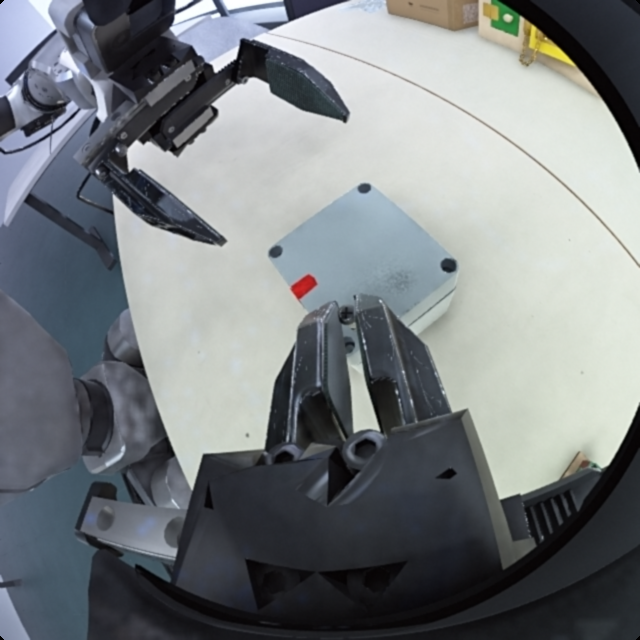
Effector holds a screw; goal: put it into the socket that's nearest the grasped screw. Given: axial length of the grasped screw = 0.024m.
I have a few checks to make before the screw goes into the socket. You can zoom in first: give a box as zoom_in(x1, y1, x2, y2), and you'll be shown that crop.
zoom_in(320, 290, 420, 390)
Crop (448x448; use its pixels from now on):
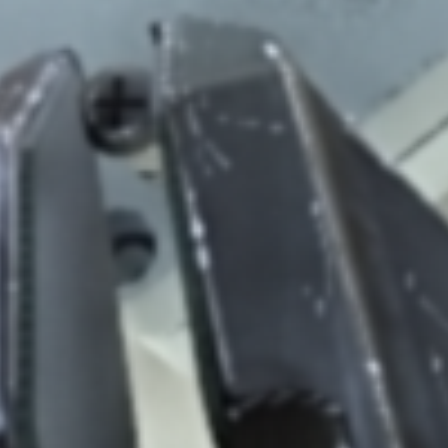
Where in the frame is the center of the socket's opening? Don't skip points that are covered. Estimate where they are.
(117, 246)
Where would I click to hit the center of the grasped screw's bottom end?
(163, 166)
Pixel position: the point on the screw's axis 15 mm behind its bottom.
(137, 130)
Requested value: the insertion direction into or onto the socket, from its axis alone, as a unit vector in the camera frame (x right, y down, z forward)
[0.26, 0.30, 0.91]
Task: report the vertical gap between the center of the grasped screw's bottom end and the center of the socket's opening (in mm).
16
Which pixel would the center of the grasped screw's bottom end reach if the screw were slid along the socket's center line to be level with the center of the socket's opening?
(188, 211)
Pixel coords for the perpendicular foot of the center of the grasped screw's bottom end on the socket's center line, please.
(84, 206)
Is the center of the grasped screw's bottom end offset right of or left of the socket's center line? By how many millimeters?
7 mm right
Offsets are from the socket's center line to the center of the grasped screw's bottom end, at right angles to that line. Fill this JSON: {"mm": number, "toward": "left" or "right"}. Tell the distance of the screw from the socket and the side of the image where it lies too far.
{"mm": 7, "toward": "right"}
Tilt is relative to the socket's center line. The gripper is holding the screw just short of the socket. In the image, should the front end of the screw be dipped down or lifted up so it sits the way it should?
down
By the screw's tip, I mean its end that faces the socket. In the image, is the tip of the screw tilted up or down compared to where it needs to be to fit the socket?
up
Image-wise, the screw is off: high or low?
High
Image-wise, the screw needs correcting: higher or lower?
Lower
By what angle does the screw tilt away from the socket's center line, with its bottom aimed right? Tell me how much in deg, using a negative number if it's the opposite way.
-1
